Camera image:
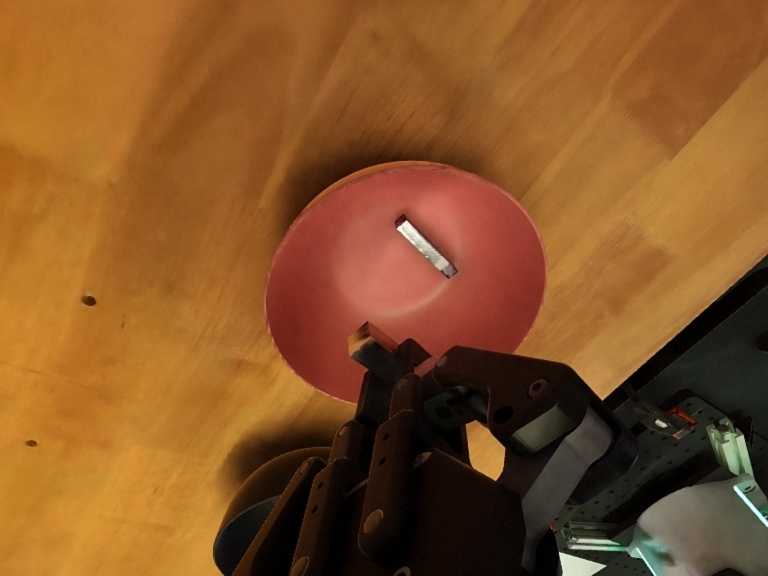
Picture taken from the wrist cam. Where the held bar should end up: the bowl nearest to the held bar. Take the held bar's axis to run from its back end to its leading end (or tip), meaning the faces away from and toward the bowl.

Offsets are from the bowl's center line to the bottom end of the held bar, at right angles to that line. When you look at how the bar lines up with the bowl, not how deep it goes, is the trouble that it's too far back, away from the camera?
No

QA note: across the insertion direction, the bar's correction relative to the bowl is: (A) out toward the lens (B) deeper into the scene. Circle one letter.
B

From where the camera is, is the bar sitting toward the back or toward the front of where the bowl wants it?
front

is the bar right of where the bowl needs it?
no

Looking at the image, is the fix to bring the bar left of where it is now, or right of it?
The fix is to bring it right.

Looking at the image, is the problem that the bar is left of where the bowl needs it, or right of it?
It's left of it.
